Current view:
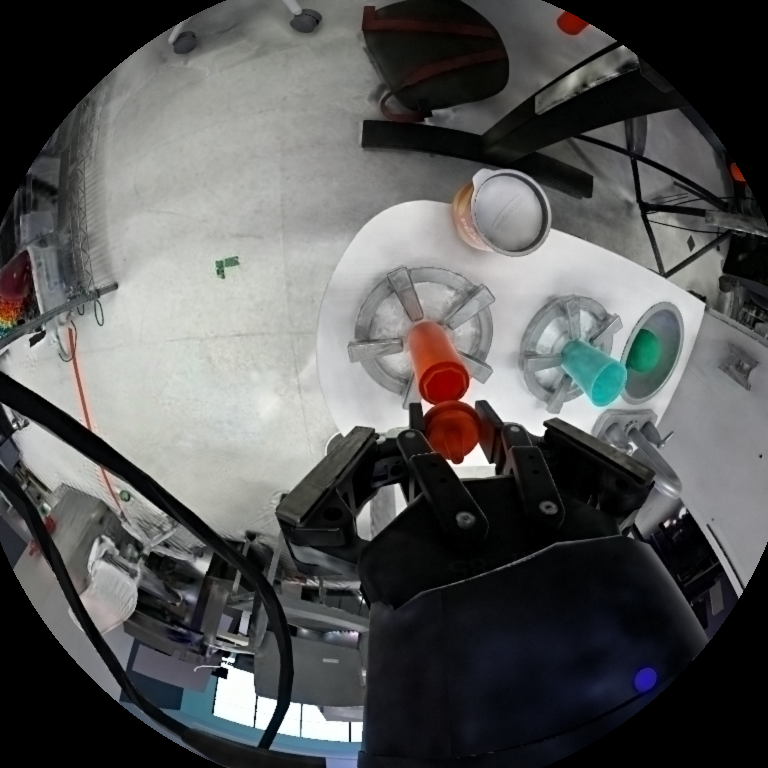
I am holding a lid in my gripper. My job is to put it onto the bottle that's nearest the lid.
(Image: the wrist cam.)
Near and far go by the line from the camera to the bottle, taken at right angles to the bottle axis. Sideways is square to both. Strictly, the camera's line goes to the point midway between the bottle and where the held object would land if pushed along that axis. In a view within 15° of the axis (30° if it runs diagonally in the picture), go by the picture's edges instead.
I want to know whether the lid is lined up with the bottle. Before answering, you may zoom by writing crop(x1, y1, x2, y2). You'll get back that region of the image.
crop(350, 330, 510, 490)
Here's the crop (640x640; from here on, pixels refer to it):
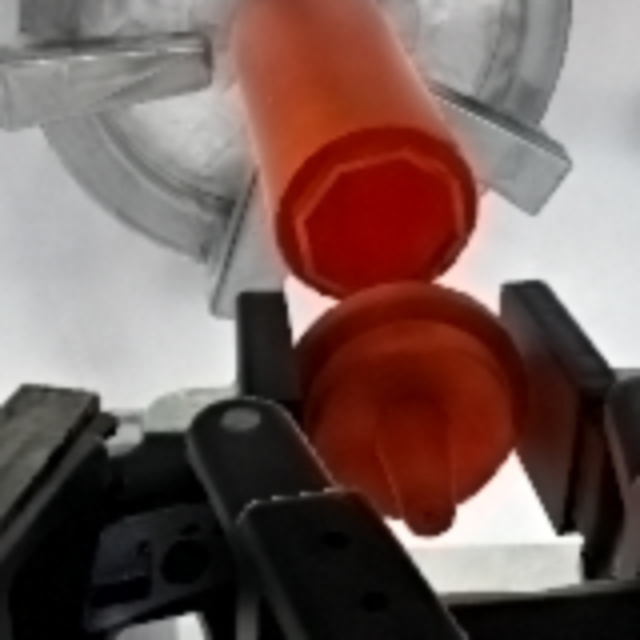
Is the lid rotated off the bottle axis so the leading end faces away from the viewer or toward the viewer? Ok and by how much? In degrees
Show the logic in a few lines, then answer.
If it were straight, the lid would be seen about 42° from end-on
It's seen about 29° from end-on
Its tail end leans 42 - 29 = 13° toward the viewer, so its leading end points away from the viewer
=> 13° away
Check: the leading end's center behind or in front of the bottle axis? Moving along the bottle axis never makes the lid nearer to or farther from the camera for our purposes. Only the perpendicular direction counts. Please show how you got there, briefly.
Leading end at [401, 394], bottle at [383, 230]
Gap along the axis ≈ 33.4 mm
Pushed straight on, it lands at [357, 268]
Its miss has a component of 25.6 px away from the viewer
Scale that way ≈ 5.03 px/mm
Offset = 25.6 / 5.03 = 5.1 mm
=> behind
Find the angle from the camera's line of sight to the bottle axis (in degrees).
34
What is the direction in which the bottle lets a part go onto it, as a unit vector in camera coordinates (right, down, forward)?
[-0.03, -0.50, 0.87]
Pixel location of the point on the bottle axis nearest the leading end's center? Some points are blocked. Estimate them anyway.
[433, 352]
